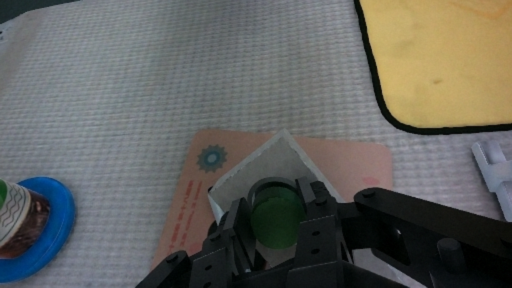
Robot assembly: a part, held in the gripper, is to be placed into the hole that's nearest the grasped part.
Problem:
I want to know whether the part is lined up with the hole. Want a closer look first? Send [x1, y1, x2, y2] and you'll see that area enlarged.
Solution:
[230, 160, 330, 260]
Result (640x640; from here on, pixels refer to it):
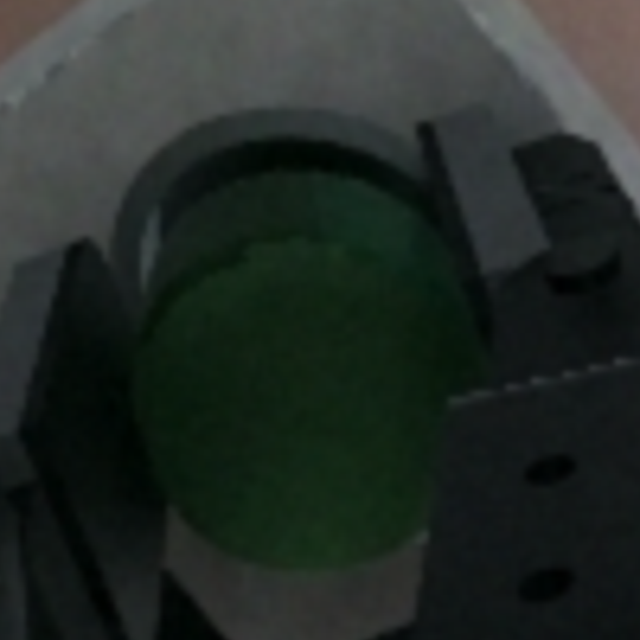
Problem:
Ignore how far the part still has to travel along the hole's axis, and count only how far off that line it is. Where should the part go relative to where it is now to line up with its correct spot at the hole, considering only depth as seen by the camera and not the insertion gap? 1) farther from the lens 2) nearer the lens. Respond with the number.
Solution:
2
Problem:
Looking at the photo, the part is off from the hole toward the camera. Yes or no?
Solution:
No
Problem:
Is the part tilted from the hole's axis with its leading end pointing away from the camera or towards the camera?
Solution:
away
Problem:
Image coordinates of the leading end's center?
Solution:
(302, 322)
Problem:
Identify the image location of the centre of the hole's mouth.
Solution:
(302, 290)
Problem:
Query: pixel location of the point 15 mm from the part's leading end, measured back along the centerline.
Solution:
(306, 395)
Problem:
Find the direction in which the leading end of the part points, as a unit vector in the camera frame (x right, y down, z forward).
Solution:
[0.05, -0.18, 0.98]
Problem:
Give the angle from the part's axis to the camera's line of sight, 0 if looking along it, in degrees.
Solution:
23
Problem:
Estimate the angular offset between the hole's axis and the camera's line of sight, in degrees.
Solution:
26
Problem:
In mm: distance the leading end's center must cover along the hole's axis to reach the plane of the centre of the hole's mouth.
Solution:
2.8 mm
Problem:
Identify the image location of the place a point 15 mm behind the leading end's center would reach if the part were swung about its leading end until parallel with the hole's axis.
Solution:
(291, 403)
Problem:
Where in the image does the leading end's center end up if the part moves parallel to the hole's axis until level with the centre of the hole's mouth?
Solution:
(304, 308)
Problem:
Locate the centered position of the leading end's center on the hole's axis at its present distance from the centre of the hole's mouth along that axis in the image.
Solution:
(300, 304)
